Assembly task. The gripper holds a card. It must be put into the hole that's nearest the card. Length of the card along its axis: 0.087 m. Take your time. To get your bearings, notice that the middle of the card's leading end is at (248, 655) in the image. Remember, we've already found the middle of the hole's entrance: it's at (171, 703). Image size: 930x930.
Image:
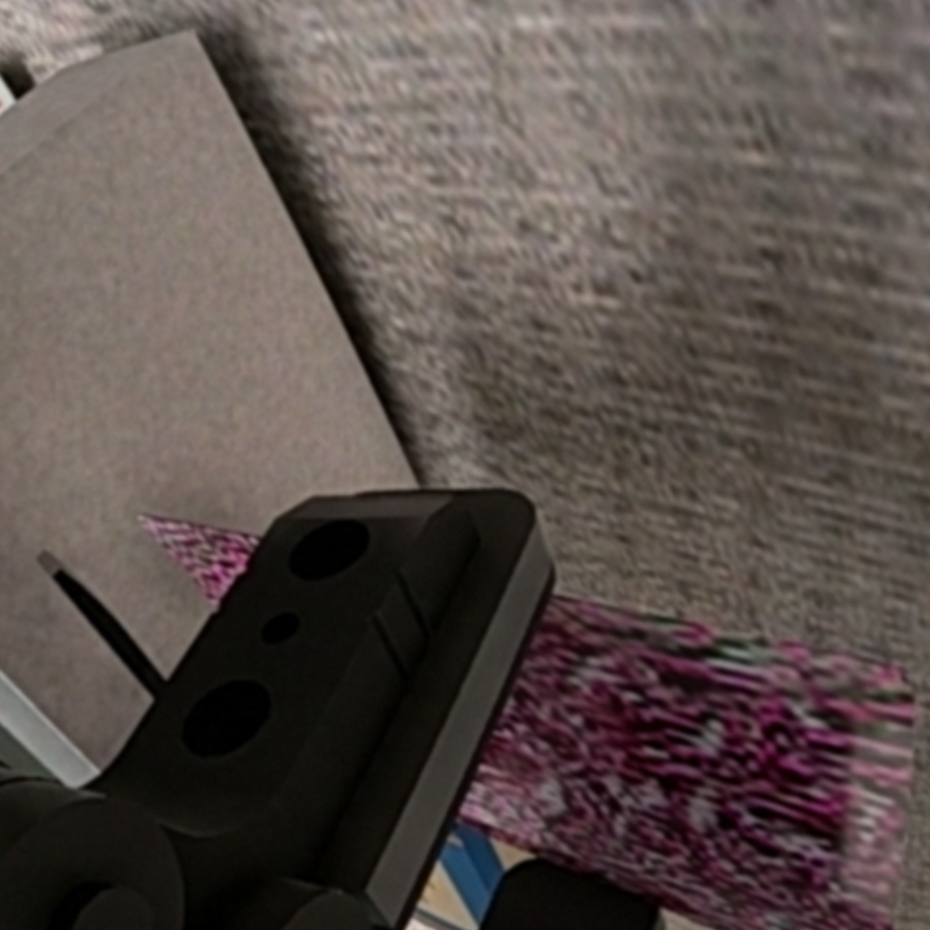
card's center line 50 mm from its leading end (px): (563, 766)
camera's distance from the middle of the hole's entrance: 14.6 cm
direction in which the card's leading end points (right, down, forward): [-0.69, -0.20, 0.70]
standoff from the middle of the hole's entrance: 10.8 mm
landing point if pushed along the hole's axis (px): (195, 636)

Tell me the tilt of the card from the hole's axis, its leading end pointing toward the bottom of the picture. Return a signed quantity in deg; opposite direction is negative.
0

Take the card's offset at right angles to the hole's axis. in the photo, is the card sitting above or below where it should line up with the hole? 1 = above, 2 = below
1

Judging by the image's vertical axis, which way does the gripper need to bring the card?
Down

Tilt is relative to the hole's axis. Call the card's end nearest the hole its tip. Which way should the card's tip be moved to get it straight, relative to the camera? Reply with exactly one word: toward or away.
toward

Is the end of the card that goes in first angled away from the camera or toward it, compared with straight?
away
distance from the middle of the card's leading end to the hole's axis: 10.1 mm
